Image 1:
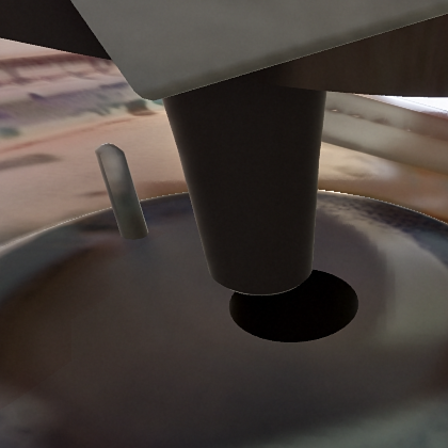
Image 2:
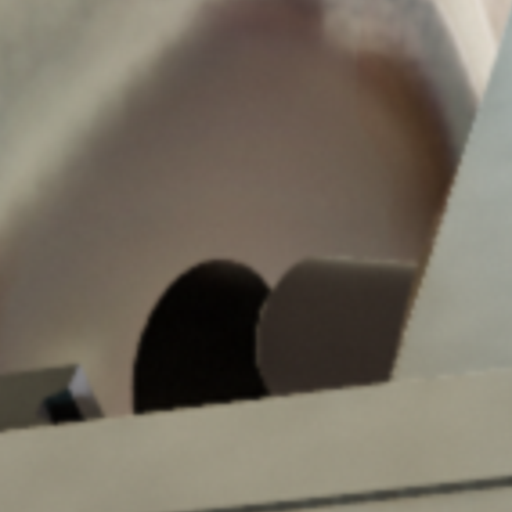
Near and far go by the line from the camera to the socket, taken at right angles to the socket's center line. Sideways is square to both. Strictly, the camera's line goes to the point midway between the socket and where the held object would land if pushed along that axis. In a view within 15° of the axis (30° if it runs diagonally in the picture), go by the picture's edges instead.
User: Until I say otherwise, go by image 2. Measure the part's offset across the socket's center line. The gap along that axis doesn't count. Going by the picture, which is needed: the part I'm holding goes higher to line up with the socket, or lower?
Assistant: lower

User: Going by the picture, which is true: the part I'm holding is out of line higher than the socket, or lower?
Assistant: higher

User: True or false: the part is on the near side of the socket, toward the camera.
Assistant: False

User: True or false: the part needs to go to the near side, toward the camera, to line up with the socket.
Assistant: True

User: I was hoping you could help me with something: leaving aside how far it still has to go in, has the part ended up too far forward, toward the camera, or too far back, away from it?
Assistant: back
